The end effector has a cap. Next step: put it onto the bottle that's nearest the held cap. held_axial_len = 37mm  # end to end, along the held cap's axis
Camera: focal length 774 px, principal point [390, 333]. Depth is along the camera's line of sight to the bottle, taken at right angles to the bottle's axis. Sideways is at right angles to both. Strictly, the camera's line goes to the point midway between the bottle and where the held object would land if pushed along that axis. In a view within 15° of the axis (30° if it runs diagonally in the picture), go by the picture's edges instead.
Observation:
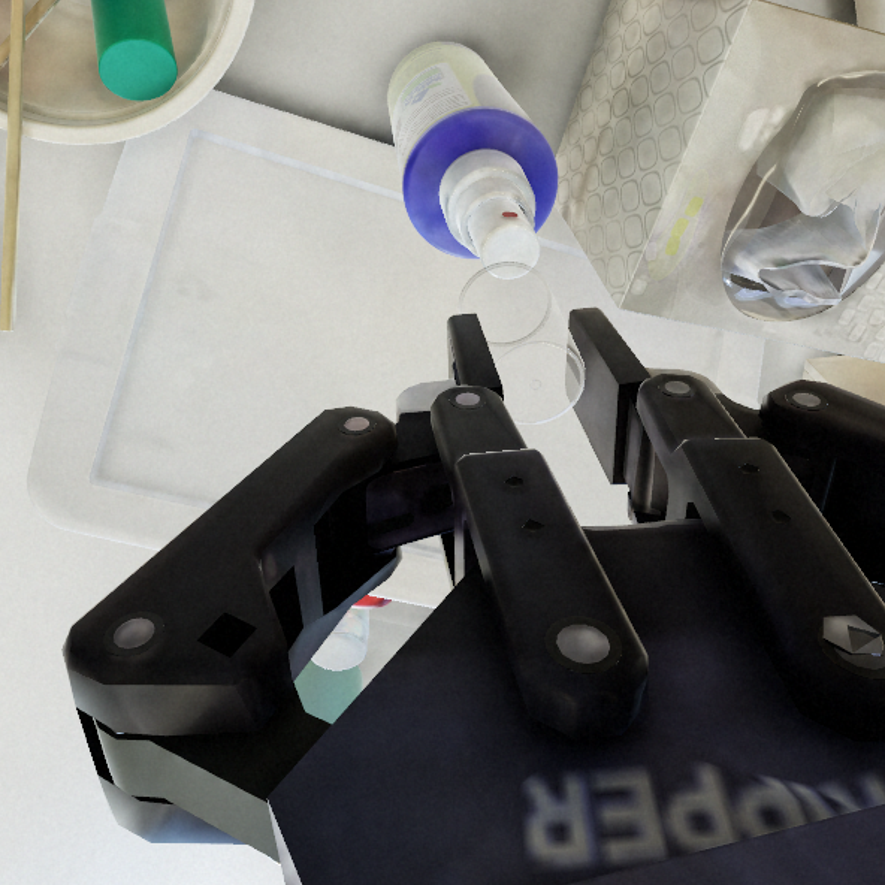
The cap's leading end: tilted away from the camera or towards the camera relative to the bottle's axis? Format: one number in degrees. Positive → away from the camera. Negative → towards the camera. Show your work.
If it were straight, the cap would be seen about 29° from end-on
It's seen about 28° from end-on
Its back end leans 29 - 28 = 1° towards the camera, so its leading end points away from the camera
Final answer: 1

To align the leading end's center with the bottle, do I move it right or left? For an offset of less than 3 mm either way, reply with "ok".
Right

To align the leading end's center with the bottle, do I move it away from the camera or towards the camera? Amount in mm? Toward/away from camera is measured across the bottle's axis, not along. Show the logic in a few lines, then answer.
Leading end at [504, 304], bottle at [510, 253]
Gap along the axis ≈ 19.2 mm
Pushed straight on, it lands at [492, 272]
Its miss has a component of 10.8 px away from the camera
Scale that way ≈ 3.39 px/mm
Offset = 10.8 / 3.39 = 3.2 mm
Final answer: Towards, 3.2 mm
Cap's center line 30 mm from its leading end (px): [528, 367]
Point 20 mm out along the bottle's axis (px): [525, 285]
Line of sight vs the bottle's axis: 26°
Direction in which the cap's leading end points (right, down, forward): [-0.04, -0.47, 0.88]
